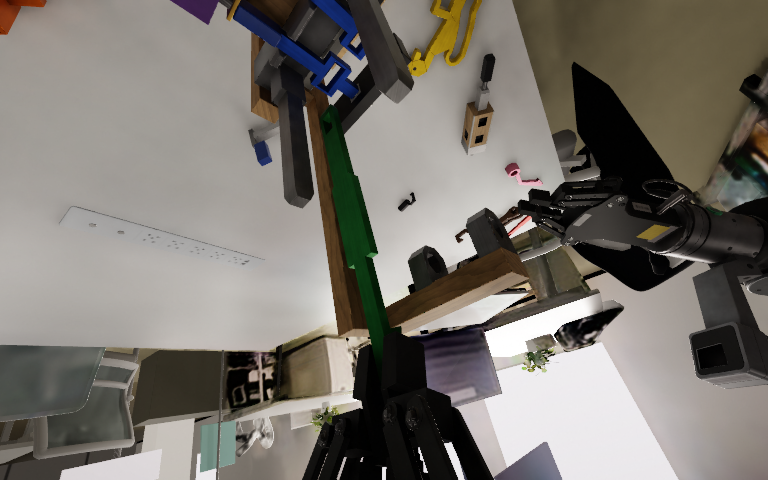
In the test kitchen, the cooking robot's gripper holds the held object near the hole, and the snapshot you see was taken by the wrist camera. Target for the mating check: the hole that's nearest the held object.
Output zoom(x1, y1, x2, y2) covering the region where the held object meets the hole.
zoom(230, 30, 390, 190)
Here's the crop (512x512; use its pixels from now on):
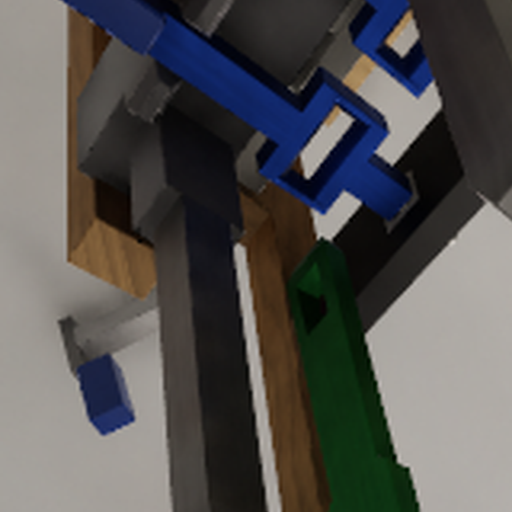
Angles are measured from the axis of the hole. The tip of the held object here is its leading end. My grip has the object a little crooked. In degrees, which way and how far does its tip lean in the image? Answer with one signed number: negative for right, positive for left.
1.6°
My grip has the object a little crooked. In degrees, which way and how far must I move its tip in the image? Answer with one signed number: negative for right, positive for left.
-1.6°
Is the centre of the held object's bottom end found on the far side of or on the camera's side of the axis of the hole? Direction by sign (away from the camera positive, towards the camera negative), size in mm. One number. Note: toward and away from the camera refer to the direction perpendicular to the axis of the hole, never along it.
+5
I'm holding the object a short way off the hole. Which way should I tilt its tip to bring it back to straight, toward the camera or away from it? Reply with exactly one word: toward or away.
away
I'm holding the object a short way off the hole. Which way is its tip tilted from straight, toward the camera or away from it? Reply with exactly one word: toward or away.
toward
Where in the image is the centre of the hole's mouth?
(324, 153)
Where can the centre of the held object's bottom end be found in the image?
(311, 255)
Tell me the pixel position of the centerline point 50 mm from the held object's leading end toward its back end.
(359, 458)
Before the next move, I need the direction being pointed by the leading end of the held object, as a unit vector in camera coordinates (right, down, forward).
[-0.24, -0.86, 0.45]
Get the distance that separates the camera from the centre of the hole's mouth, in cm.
21.7 cm
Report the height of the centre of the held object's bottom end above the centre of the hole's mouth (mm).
22 mm
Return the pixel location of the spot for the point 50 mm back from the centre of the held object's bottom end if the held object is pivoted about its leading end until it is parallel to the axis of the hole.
(348, 450)
